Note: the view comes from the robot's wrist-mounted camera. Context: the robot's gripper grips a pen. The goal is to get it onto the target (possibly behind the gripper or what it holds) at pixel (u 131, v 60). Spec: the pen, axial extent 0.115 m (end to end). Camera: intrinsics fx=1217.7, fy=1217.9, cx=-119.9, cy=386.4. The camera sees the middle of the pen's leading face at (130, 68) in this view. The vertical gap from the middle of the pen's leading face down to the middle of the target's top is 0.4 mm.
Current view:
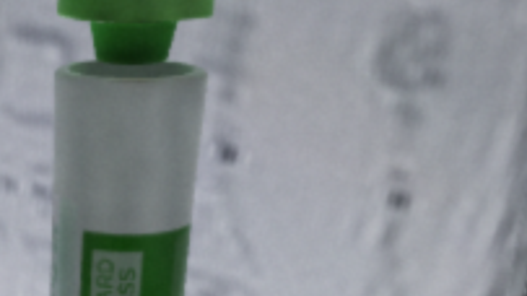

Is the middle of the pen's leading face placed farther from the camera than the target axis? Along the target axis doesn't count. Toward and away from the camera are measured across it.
No
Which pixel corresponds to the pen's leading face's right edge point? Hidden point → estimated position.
(208, 69)
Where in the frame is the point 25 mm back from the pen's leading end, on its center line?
(118, 266)
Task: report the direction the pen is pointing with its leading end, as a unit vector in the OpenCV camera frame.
[-0.02, -0.92, -0.39]
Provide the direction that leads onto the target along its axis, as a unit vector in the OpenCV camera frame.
[-0.02, -0.92, -0.39]
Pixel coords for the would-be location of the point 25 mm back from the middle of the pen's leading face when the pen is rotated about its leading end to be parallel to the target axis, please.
(118, 266)
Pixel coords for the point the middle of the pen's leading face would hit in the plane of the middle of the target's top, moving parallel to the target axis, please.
(130, 64)
